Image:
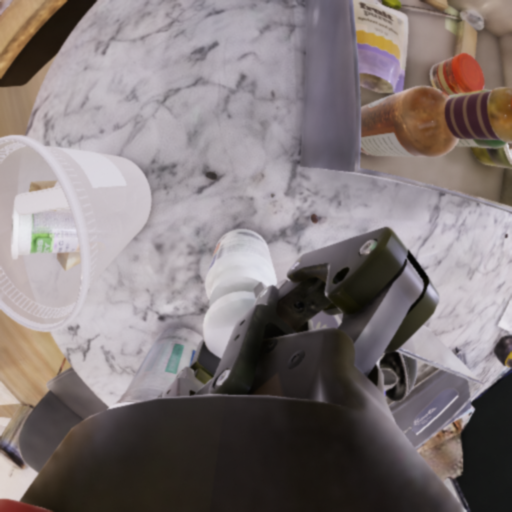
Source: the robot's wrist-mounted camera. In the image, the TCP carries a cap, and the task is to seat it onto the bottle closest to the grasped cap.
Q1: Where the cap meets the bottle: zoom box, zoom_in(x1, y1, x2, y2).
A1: zoom_in(190, 230, 330, 370)
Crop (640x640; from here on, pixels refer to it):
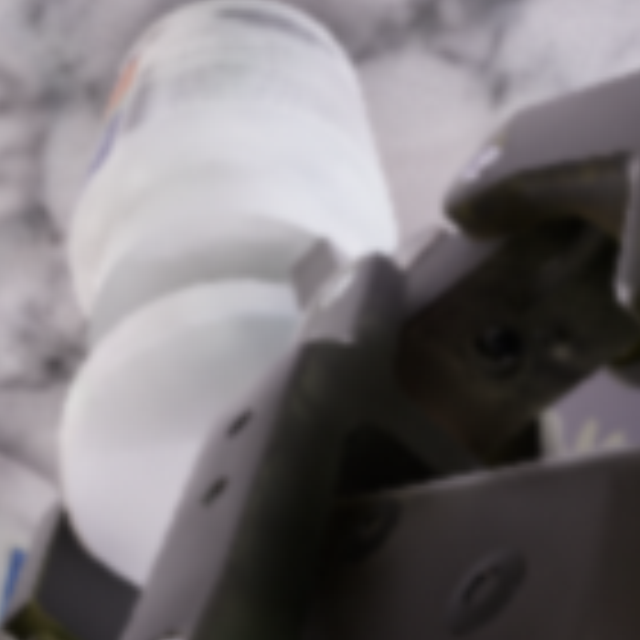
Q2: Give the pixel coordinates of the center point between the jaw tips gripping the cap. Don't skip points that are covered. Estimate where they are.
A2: (232, 422)
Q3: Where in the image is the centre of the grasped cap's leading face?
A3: (233, 437)
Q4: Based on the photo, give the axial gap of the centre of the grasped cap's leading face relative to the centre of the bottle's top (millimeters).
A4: 10.3 mm
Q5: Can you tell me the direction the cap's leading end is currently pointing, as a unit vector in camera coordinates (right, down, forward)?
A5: [-0.19, -0.24, 0.95]
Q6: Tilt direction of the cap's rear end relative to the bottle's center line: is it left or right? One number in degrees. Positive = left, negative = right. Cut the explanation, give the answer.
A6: -8
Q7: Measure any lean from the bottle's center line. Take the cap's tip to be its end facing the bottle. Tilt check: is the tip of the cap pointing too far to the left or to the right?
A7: left
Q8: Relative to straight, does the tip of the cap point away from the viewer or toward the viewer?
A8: away
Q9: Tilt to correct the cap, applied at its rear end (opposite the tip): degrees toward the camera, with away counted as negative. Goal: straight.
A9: -7°
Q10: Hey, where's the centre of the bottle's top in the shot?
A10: (233, 343)
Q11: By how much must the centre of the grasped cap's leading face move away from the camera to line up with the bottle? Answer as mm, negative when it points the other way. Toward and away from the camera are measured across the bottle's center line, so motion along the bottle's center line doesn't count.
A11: -8.7
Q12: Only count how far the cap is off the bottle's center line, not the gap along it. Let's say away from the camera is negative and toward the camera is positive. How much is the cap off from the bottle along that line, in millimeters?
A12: -8.7 mm
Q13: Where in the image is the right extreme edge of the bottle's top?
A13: (379, 343)
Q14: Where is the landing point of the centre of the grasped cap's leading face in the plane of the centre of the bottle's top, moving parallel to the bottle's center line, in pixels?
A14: (233, 395)
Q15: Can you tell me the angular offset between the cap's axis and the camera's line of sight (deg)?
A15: 31°
